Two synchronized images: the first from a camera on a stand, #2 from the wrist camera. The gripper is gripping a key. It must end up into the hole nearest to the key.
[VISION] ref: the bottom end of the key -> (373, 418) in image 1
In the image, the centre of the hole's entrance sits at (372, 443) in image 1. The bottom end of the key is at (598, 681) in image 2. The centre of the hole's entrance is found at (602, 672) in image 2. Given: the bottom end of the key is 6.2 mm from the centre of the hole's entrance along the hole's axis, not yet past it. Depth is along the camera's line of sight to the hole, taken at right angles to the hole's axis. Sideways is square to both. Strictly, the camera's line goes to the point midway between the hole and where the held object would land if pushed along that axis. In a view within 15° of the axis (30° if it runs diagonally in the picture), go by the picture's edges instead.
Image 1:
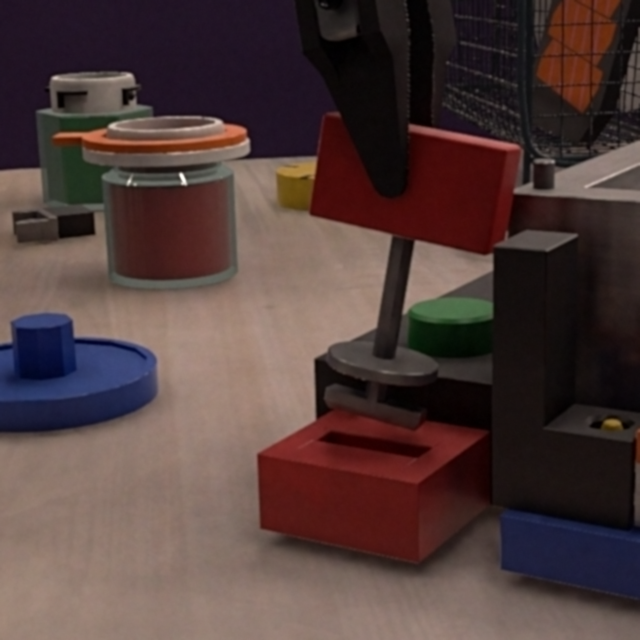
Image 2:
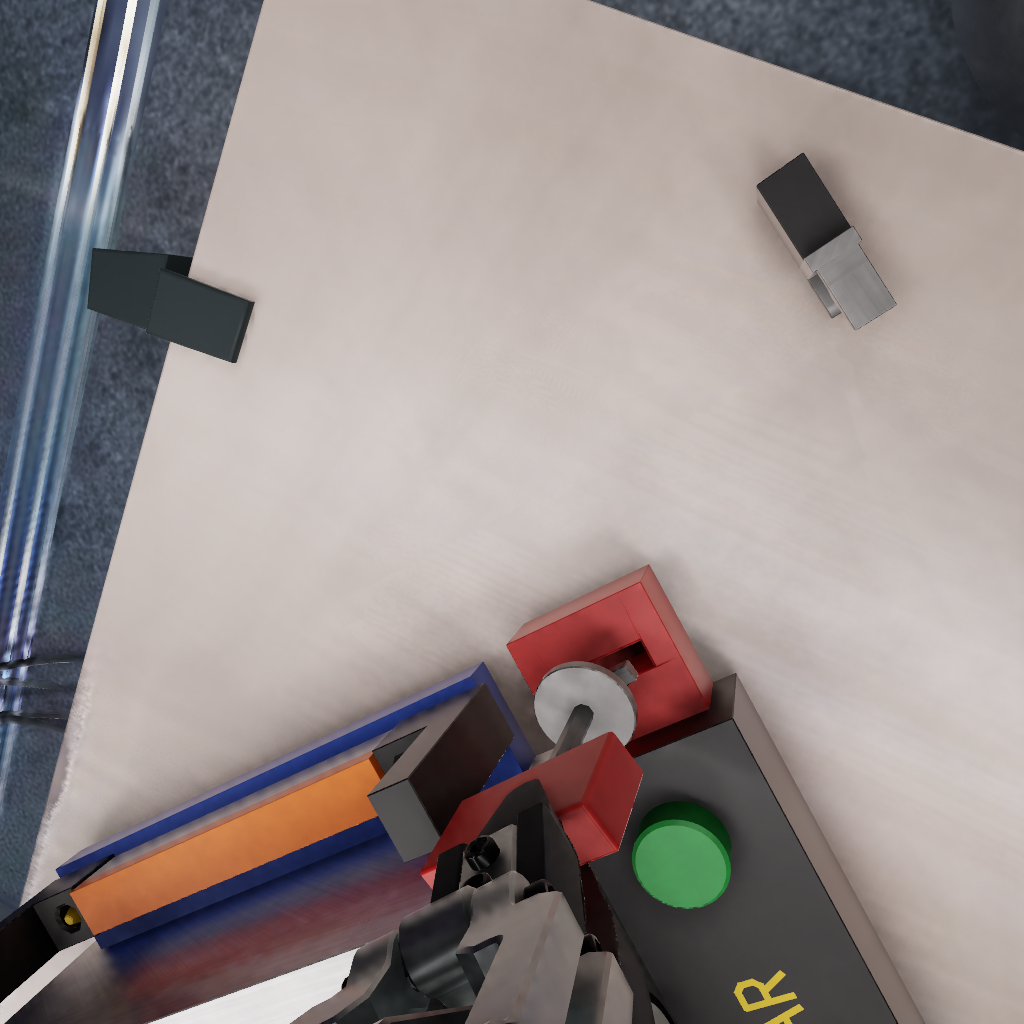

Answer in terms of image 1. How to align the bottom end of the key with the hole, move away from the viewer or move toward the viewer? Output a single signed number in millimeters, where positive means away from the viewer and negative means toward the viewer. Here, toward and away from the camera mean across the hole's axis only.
+0.1

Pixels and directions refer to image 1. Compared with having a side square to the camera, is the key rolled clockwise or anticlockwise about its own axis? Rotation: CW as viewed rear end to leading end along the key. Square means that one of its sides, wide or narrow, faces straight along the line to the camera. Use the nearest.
clockwise

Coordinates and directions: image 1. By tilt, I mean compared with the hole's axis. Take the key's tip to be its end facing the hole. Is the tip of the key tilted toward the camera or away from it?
toward

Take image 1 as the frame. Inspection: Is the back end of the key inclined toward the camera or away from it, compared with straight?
The back end is inclined 2° away from the camera.

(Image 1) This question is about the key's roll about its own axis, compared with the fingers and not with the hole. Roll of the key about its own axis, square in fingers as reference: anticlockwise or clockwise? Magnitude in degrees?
anticlockwise, 7°

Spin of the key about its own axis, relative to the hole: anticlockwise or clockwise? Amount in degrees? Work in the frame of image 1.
anticlockwise, 6°

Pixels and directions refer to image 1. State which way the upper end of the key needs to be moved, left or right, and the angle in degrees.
Left, 10 degrees

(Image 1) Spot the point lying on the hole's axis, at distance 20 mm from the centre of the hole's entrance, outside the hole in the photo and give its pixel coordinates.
(371, 361)

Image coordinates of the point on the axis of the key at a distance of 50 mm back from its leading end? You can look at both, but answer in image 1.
(408, 208)

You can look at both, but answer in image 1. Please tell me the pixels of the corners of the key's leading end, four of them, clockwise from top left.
(323, 407), (331, 403), (423, 429), (416, 433)

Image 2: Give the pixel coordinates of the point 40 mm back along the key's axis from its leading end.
(554, 775)

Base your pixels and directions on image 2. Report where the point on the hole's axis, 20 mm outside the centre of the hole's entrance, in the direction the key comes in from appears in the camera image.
(588, 702)

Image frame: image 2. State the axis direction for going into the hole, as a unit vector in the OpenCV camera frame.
[0.27, -0.19, 0.94]

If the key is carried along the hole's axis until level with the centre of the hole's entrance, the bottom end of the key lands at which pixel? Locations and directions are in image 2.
(602, 673)

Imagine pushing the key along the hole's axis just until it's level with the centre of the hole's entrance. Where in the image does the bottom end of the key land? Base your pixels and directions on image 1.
(373, 443)
